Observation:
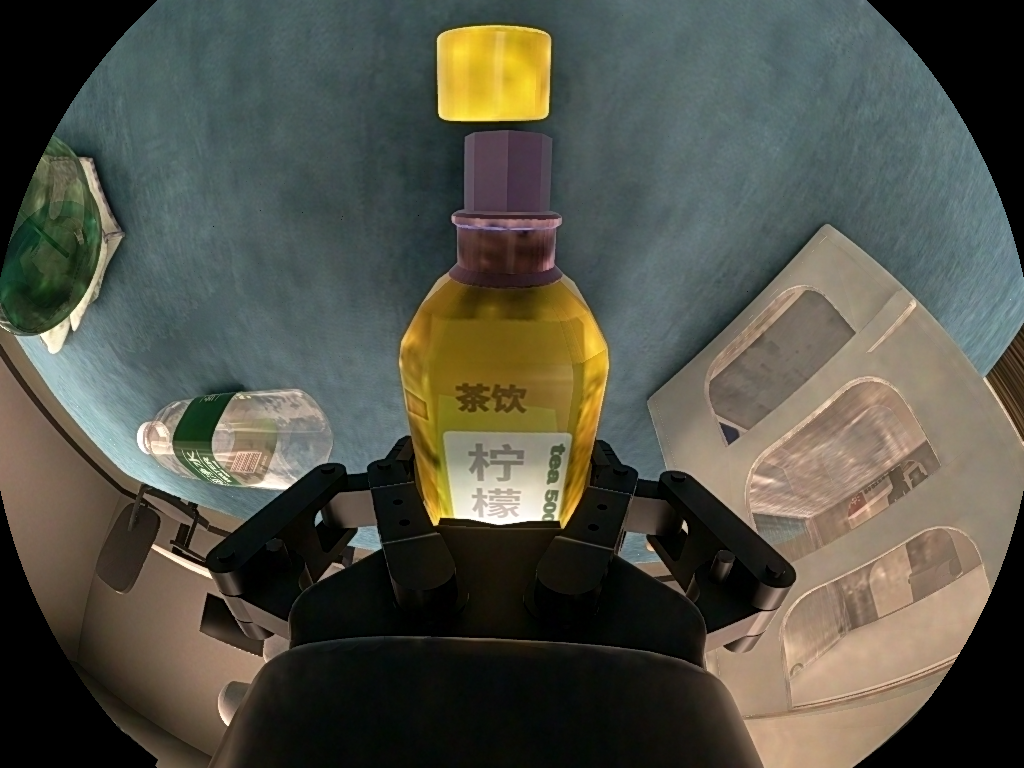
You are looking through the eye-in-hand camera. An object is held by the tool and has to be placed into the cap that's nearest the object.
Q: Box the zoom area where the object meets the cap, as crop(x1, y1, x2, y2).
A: crop(370, 70, 670, 370)
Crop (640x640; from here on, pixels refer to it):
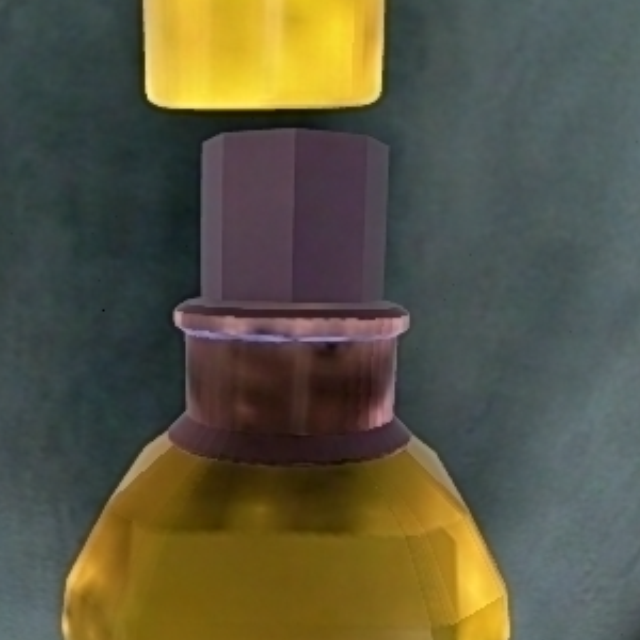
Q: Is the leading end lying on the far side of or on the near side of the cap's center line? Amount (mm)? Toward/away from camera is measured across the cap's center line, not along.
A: Unclear from this view: probably between 9.0 mm to the near side and 5.0 mm to the far side. A closer look or another angle would help.
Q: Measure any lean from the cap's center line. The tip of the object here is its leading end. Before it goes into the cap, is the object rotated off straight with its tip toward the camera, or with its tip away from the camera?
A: It's rotated with its tip away from the camera.
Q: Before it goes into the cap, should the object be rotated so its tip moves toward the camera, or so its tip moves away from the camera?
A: It should be rotated so its tip moves toward the camera.
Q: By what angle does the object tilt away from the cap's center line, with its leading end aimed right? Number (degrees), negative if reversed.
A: 0.7
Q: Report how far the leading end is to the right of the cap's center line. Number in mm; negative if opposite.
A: 4.2
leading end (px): (295, 140)
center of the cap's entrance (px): (263, 99)
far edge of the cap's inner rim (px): (265, 92)
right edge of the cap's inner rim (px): (364, 101)
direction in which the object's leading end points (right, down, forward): [0.02, -0.85, -0.53]
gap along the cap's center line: 5.8 mm
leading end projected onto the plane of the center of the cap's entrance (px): (296, 99)
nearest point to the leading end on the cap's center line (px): (263, 141)
